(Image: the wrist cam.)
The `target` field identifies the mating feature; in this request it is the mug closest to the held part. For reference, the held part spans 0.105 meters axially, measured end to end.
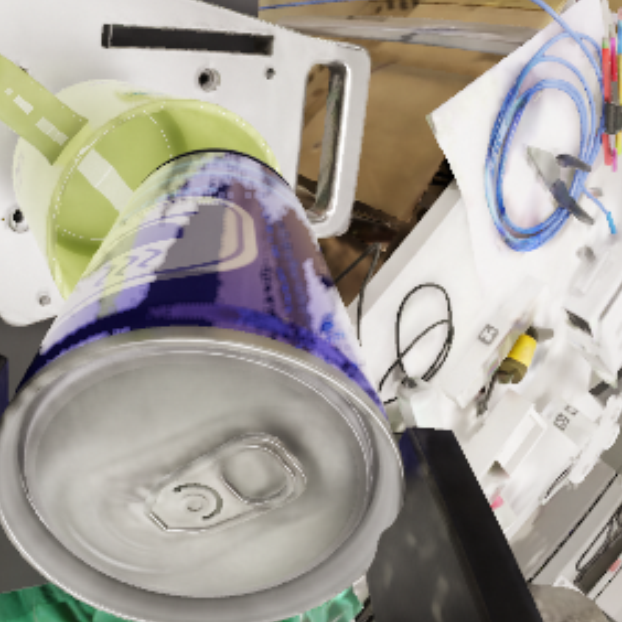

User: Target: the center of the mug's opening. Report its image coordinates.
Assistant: (177, 230)
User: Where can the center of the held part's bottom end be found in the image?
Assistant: (214, 238)
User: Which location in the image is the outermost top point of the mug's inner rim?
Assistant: (173, 107)
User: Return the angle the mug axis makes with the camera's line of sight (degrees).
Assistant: 30
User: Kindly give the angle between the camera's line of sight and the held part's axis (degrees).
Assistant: 19
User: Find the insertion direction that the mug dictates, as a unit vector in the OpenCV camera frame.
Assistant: [-0.45, -0.34, 0.83]
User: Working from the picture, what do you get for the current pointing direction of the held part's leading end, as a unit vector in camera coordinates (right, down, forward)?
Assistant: [0.01, -0.34, 0.94]
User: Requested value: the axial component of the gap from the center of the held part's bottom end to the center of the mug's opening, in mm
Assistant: 27.5
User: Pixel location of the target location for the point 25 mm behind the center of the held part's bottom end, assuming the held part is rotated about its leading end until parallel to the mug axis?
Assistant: (259, 271)
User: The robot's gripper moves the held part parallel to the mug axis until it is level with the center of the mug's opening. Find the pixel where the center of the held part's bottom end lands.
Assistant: (177, 210)
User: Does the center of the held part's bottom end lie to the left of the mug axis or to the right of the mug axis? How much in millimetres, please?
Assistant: 0.4 mm right
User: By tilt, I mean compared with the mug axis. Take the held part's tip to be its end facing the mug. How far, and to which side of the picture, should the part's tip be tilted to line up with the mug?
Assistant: 27° to the left
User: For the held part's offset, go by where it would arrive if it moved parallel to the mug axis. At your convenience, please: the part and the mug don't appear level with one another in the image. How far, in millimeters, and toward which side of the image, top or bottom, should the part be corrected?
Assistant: Toward the bottom, 6.8 mm
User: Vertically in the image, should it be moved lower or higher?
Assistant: Lower
